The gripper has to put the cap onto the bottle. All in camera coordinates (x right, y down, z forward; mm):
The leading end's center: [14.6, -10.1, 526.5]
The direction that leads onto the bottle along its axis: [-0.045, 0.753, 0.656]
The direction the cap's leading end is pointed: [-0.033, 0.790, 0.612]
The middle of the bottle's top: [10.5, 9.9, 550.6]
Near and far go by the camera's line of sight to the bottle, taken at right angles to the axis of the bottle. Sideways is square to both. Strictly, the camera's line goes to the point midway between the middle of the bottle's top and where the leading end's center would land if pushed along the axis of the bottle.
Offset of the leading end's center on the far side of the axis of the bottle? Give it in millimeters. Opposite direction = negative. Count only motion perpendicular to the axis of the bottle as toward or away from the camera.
-5
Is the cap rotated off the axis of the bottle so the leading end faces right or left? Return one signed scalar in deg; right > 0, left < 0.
1
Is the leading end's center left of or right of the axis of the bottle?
Right
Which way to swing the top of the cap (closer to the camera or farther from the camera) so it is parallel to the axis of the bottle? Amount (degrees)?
3° closer
